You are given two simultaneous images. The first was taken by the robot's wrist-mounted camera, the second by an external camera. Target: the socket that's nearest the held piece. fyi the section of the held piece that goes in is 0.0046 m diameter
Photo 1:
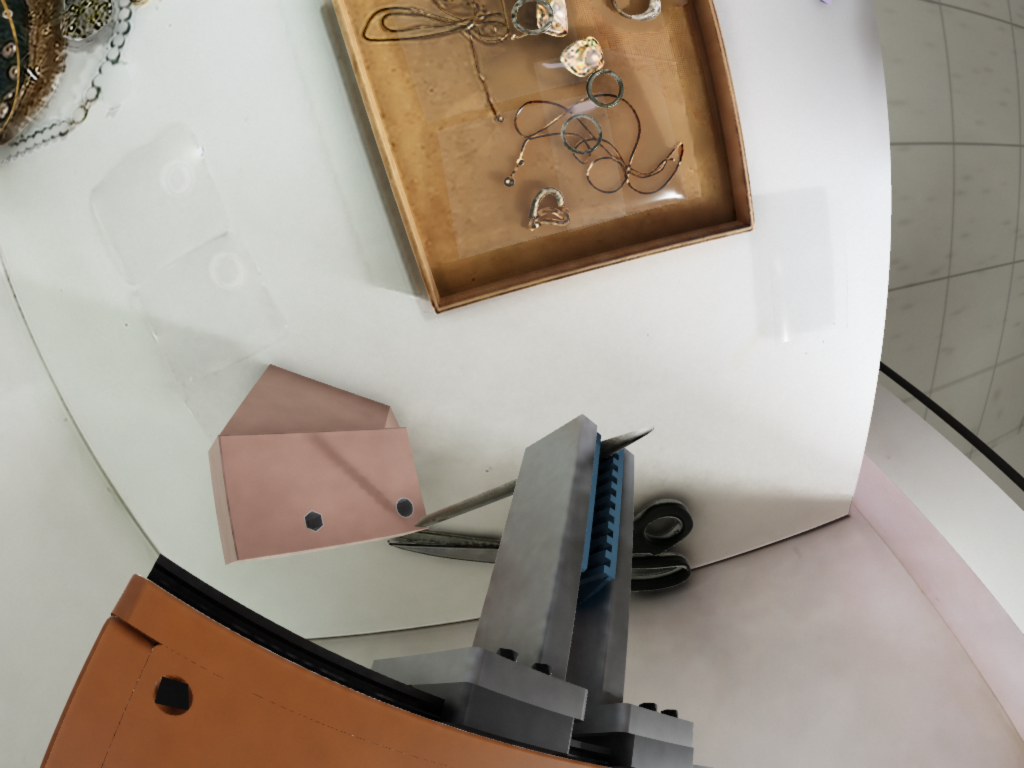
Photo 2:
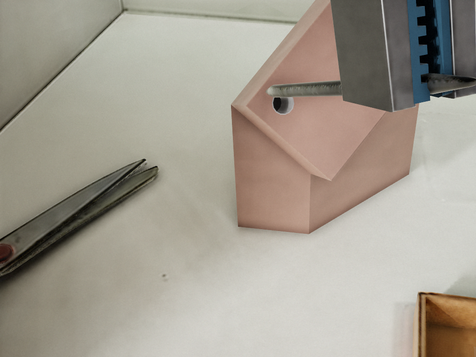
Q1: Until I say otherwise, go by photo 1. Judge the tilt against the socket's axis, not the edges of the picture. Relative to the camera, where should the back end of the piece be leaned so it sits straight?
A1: Away from the camera
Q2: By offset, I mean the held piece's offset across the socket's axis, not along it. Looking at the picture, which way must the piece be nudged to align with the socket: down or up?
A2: Up
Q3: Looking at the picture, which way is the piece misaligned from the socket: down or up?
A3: Down
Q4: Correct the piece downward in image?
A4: No
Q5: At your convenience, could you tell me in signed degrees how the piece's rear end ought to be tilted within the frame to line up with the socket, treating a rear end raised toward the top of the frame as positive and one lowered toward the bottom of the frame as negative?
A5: -2°
